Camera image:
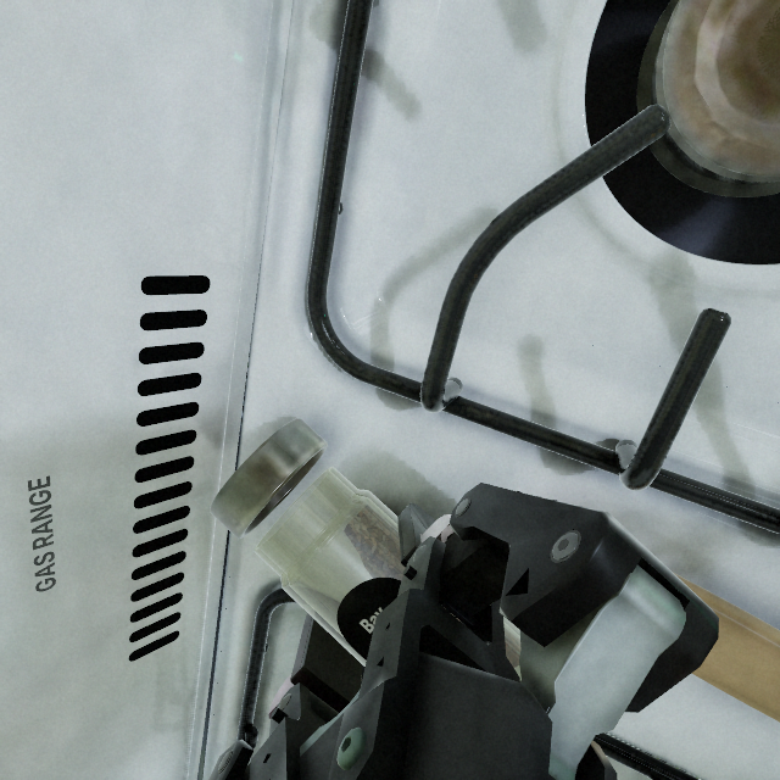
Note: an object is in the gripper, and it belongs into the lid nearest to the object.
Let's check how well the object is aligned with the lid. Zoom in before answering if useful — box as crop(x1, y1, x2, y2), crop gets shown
crop(150, 330, 450, 630)
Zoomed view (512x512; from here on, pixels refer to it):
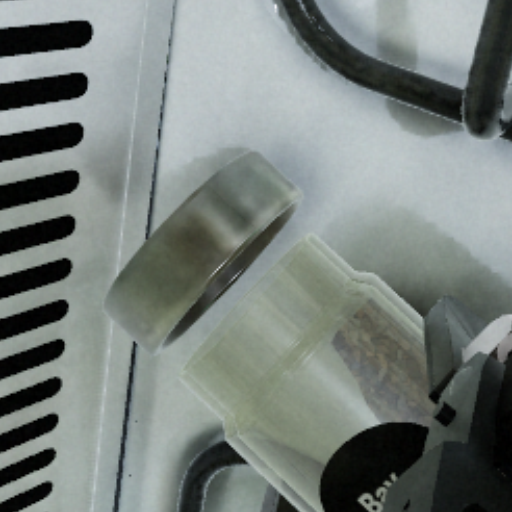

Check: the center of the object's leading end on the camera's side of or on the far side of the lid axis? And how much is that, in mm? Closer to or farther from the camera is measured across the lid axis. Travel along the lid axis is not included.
Can't tell exactly from this view: probably between 6.0 mm to the camera's side and 15.0 mm to the far side. A closer look or another angle would help.

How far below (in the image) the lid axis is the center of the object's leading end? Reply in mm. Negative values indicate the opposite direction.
2.2

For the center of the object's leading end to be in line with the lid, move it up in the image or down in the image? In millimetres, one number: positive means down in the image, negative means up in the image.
-2.2
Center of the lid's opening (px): (232, 274)
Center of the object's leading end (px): (246, 302)
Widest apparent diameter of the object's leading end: 198 px
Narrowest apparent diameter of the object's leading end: 14 px
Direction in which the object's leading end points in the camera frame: [-0.75, -0.66, 0.09]
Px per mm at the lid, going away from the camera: 0.4
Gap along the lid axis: 6.2 mm
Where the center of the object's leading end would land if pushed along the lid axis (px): (224, 281)
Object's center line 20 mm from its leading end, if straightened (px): (320, 371)
